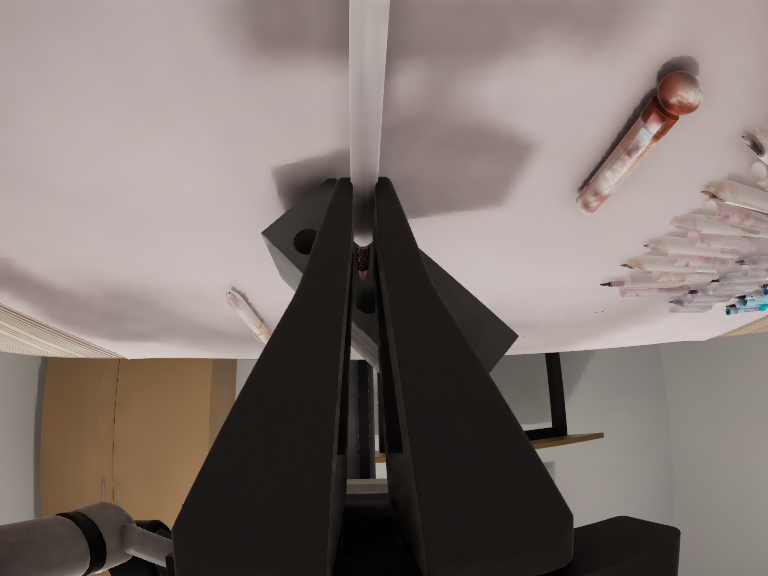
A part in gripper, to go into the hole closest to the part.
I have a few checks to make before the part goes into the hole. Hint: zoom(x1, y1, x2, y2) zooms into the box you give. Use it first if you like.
zoom(320, 210, 440, 330)
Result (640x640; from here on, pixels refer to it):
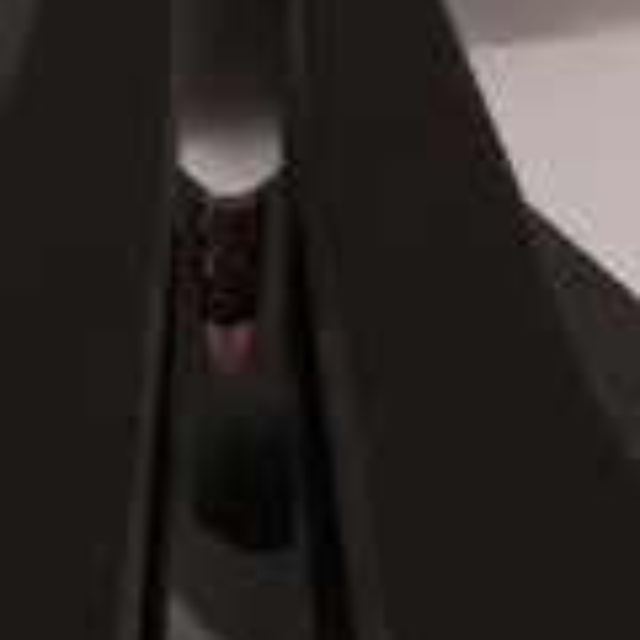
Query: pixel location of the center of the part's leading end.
[227, 369]
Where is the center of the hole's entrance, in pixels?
[264, 472]
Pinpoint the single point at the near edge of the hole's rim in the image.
[260, 553]
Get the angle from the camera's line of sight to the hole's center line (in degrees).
19
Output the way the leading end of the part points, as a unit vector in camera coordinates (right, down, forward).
[-0.05, 0.46, 0.88]
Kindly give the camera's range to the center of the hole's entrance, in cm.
13.2 cm
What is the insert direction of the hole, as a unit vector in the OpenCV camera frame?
[-0.06, 0.36, 0.93]
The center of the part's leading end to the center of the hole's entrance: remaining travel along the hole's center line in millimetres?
12.1 mm
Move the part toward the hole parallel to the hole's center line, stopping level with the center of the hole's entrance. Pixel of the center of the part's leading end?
[225, 441]
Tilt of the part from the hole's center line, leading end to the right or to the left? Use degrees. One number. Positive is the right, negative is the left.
1
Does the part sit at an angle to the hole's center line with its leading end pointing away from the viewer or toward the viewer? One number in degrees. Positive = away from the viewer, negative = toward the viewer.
-7
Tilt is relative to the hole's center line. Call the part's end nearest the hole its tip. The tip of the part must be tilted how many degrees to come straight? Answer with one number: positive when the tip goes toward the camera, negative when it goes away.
-7°
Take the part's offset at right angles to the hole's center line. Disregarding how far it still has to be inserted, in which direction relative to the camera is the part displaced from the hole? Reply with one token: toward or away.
away
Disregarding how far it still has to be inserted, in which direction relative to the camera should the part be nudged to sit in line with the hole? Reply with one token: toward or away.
toward
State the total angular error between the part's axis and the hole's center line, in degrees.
7
